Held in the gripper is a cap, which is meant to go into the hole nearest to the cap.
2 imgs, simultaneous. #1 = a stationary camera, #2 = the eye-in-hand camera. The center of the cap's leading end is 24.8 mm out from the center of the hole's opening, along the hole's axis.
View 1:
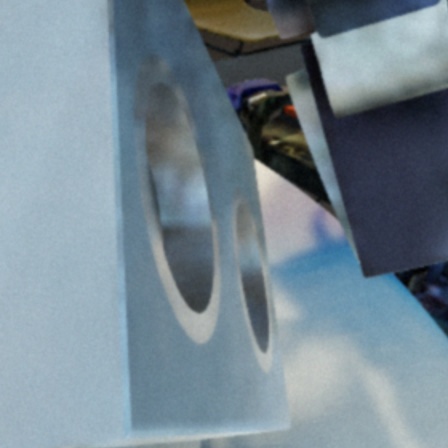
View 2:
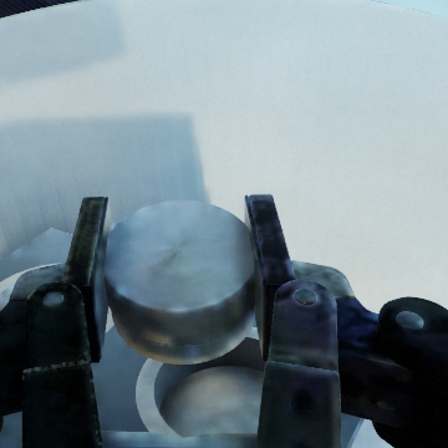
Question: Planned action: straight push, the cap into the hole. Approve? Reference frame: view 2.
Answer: Not yet. Tilt the cap's rear end 11.1° further from the camera, pivoting on its leading end. Move the cap 11 mm to the right and 2 mm nearer to the camera. Then slide it straight in.
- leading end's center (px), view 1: (324, 170)
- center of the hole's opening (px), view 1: (184, 196)
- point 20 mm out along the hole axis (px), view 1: (296, 175)
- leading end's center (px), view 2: (183, 301)
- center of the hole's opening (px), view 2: (230, 387)
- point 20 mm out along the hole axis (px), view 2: (225, 321)
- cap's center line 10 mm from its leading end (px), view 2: (180, 272)
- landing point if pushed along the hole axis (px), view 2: (190, 381)
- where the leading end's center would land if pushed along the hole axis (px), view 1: (197, 193)

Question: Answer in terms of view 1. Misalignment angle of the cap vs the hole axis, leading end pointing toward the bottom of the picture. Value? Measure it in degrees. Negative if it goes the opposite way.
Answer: 10.9

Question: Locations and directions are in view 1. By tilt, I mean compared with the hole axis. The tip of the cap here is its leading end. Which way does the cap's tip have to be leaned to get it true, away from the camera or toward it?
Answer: Toward
